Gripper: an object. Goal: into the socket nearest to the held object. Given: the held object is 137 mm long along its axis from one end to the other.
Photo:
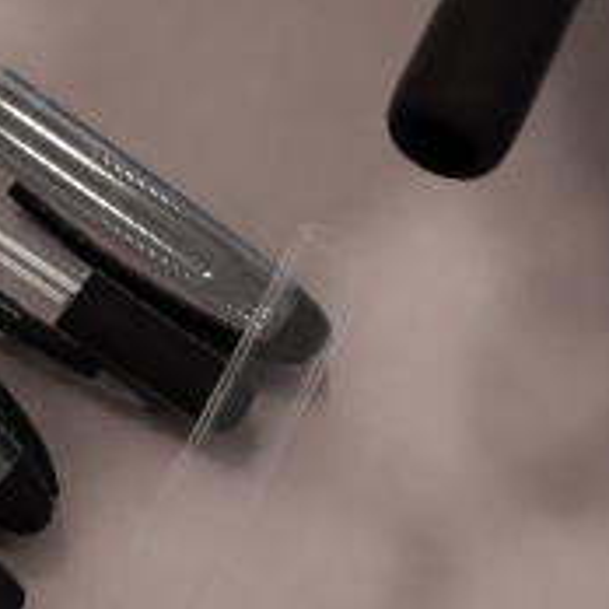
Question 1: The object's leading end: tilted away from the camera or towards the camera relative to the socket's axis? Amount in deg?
8° towards
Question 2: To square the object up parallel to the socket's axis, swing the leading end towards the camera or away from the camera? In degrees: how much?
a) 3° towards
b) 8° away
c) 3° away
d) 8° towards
b
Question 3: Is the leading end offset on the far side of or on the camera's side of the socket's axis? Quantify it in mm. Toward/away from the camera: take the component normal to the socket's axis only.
2 mm to the camera's side
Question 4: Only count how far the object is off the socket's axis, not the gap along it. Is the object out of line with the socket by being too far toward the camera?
Yes
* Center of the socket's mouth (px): [439, 144]
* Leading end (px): [338, 245]
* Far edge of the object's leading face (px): [335, 254]
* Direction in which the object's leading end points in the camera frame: [0.45, -0.88, 0.18]
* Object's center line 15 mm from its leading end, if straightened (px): [234, 447]
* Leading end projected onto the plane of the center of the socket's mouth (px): [406, 114]
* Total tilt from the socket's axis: 8°
